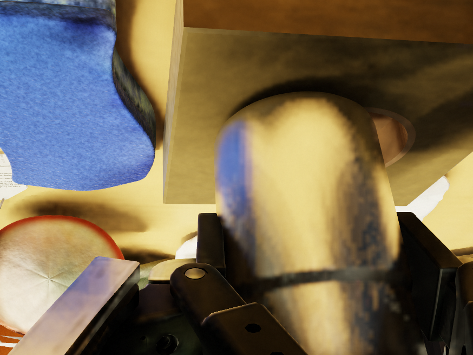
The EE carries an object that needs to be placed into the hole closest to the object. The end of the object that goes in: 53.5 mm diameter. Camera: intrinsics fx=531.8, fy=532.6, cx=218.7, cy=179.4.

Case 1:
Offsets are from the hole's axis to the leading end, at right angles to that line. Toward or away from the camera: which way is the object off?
Toward the camera

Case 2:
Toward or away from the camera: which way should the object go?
Away from the camera

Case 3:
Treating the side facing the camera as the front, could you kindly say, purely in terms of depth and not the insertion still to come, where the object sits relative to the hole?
In front of it

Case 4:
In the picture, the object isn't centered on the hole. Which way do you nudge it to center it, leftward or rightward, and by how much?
Rightward, 12 mm

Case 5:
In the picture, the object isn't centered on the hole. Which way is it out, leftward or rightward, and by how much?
Leftward, 12 mm
